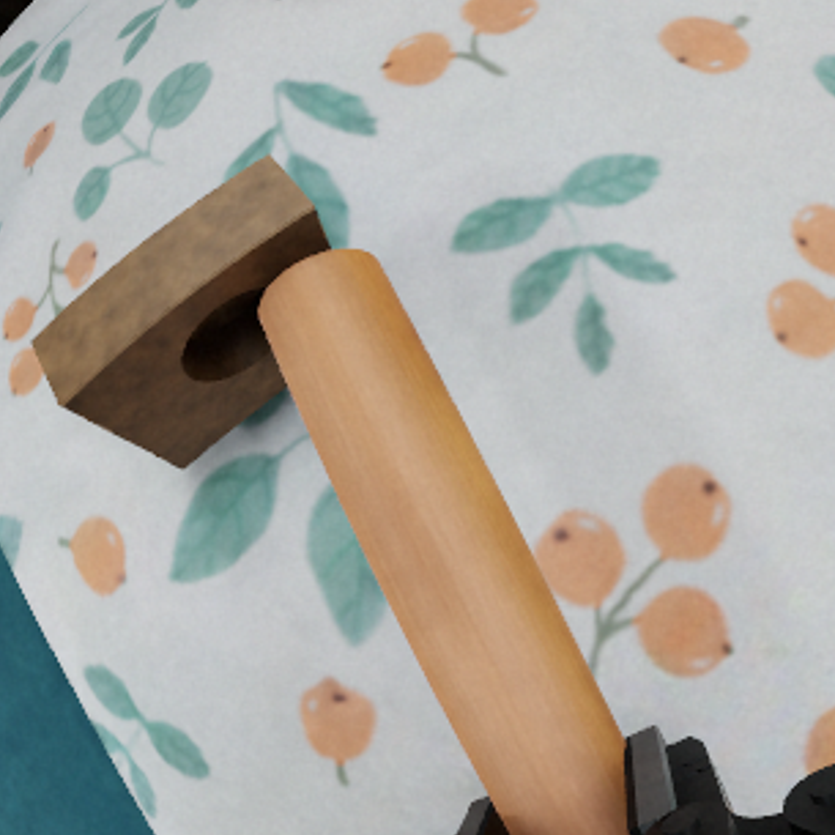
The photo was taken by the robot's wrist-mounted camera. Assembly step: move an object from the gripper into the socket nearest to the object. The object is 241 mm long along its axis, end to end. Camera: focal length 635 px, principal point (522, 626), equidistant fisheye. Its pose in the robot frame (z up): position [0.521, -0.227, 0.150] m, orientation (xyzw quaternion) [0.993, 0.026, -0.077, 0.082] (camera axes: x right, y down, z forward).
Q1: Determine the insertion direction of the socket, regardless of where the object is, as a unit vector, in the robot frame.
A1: [-0.63, 0.77, 0.00]
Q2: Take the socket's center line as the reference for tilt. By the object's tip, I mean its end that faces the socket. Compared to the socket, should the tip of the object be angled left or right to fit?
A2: Left.
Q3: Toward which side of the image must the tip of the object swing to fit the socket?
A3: Left
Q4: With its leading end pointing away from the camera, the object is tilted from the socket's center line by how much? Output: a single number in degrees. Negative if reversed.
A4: -2
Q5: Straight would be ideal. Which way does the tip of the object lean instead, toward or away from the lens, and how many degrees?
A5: Toward the lens, 2°
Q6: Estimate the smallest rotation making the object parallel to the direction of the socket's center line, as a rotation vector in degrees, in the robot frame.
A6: [1, 1, 10]
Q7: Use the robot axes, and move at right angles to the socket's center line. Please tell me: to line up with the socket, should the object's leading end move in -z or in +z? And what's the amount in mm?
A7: +z, 0.6 mm
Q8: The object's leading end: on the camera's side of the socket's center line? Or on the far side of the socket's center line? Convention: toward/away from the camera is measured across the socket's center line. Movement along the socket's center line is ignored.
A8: Camera's side
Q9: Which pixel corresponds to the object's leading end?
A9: (318, 287)
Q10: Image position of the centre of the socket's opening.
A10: (239, 336)
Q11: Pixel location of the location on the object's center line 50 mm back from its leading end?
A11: (421, 500)
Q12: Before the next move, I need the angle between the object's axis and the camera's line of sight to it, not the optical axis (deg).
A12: 58°
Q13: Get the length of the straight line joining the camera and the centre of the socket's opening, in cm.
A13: 14.1 cm
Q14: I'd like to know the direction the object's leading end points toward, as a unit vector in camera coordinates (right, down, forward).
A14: [-0.45, -0.89, -0.06]
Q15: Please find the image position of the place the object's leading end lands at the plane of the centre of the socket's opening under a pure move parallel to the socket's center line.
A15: (307, 273)
